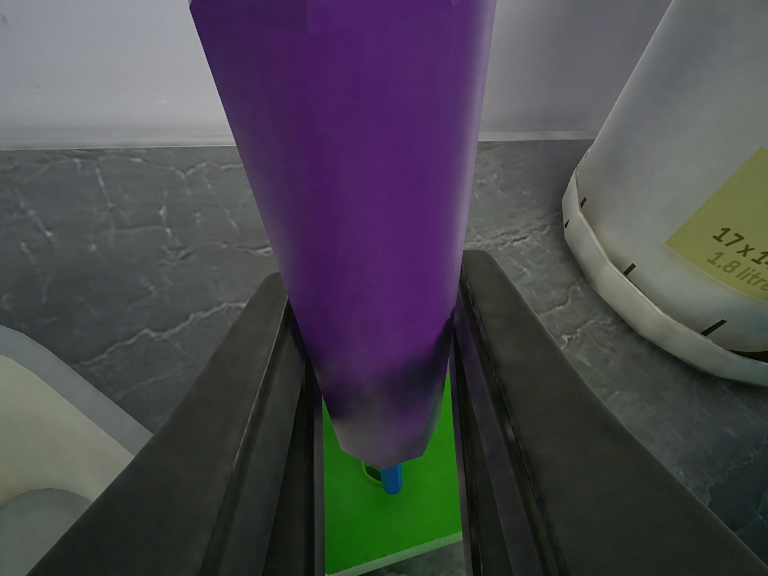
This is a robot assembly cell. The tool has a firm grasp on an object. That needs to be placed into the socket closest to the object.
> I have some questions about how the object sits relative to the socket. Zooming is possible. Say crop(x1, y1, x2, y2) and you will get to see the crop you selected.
crop(310, 416, 470, 576)
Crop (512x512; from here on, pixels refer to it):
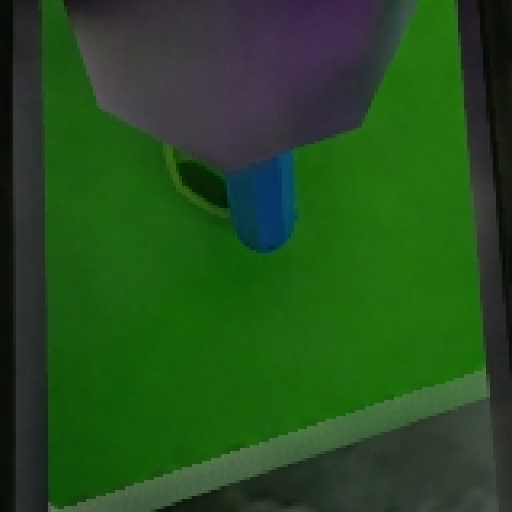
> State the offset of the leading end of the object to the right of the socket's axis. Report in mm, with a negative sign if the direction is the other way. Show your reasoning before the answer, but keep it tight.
Lower end at (264,226), socket at (229,147)
Gap along the axis ≈ 1.7 mm
Pushed straight in, it lands at (260,232)
Its miss has a component of 30.9 px to the right
Scale that way ≈ 11.9 px/mm
Offset = 30.9 / 11.9 = 2.6 mm
Final answer: 2.6
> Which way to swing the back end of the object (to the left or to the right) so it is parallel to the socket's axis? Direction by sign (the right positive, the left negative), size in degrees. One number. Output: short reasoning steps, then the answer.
Lower end at (264,226)
30 mm back along its center line: (251,101)
If it were straight, that would be at (363,107)
The difference has a component of 108.6 px to the left
At about 15.04 px/mm, that's 108.6 / 15.04 = 7.2 mm
Its back end leans asin(7.2 / 30) = 14° that way, so its lower end points to the right
Final answer: 14
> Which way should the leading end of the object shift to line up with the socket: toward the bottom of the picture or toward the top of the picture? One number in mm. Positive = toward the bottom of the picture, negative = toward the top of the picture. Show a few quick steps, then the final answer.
Lower end at (264,226), socket at (229,147)
Gap along the axis ≈ 1.7 mm
Pushed straight in, it lands at (260,232)
Its miss has a component of 83.6 px toward the bottom of the picture
Scale that way ≈ 12.57 px/mm
Offset = 83.6 / 12.57 = 6.7 mm
Final answer: -6.7
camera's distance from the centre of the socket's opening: 13.6 cm
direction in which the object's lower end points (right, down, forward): [0.04, 0.60, 0.80]
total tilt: 14°
